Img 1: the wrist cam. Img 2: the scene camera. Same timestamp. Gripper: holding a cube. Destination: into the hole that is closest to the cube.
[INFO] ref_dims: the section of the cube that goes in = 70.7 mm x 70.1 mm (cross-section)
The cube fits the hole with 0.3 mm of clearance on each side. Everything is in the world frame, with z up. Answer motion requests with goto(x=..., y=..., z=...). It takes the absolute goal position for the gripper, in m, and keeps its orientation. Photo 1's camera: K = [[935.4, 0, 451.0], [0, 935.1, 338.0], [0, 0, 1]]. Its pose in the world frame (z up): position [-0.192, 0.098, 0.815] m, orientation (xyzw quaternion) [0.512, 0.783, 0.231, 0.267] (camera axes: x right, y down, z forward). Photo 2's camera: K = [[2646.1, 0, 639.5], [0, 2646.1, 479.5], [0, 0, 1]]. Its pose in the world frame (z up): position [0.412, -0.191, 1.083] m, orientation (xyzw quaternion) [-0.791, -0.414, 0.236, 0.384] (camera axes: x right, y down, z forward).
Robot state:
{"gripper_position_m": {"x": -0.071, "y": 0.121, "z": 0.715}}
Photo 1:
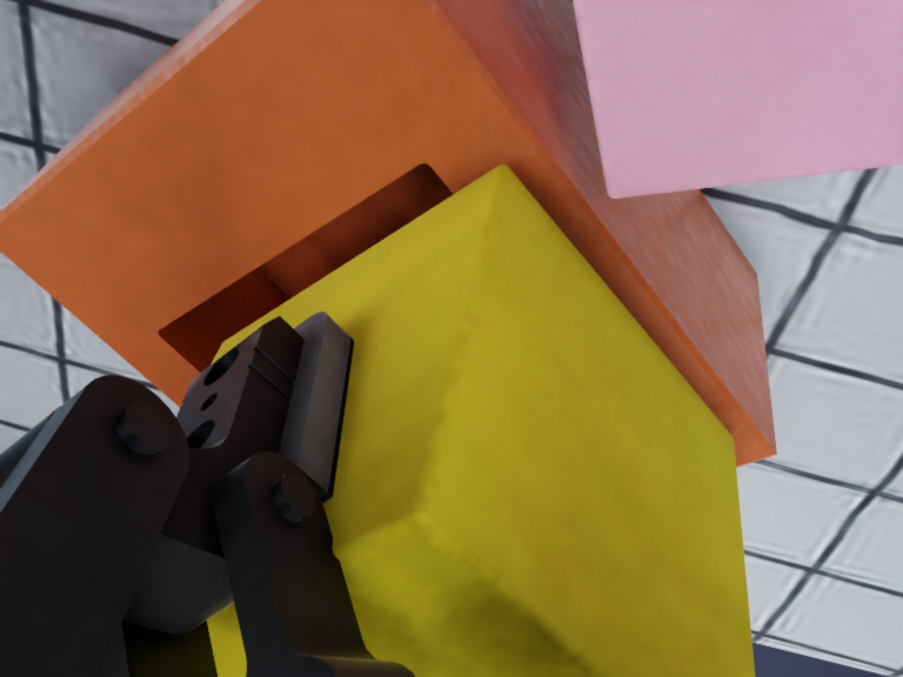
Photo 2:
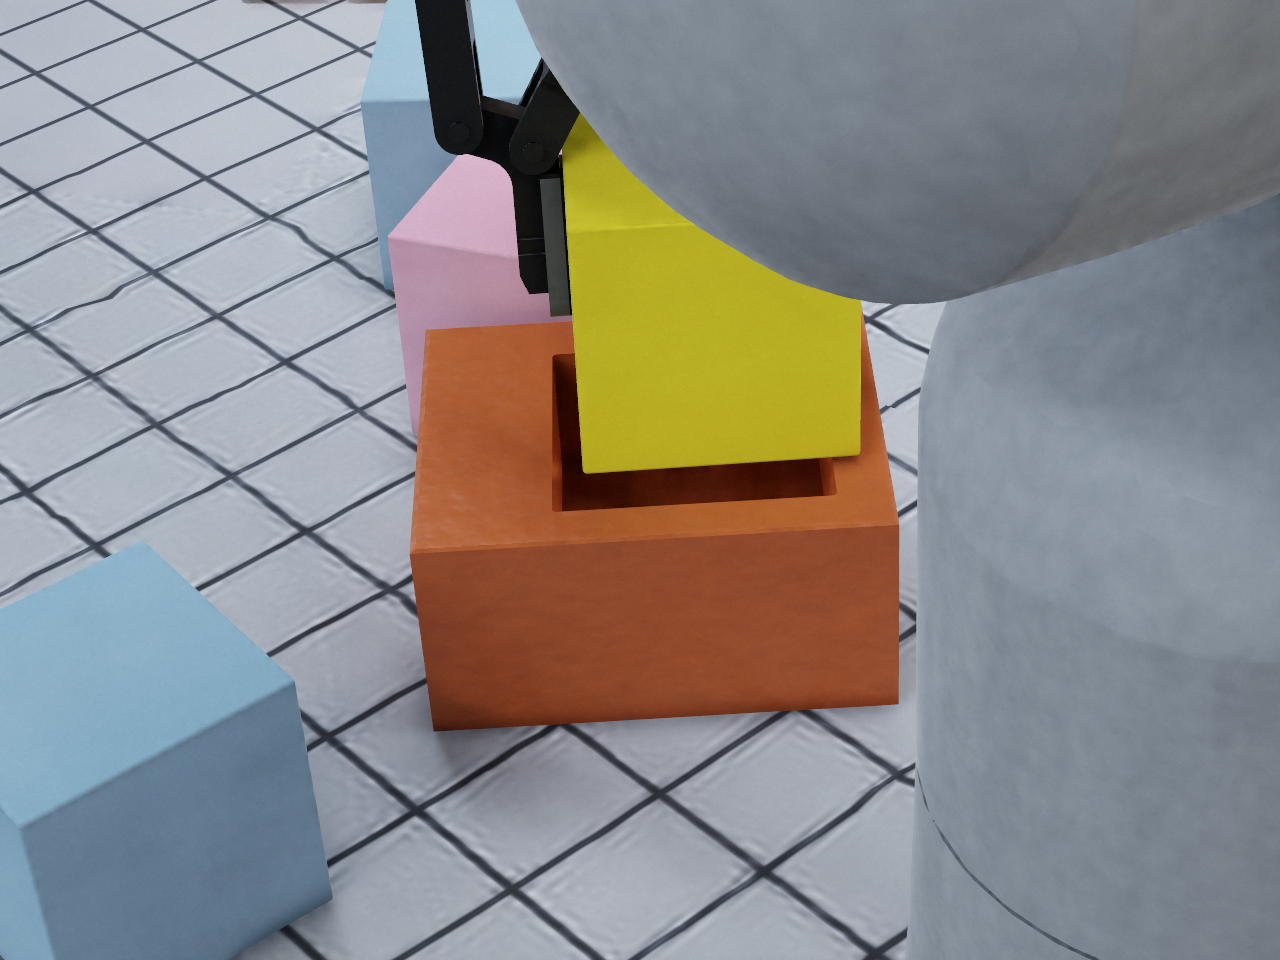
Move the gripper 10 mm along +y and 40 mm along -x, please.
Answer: goto(x=-0.111, y=0.131, z=0.715)
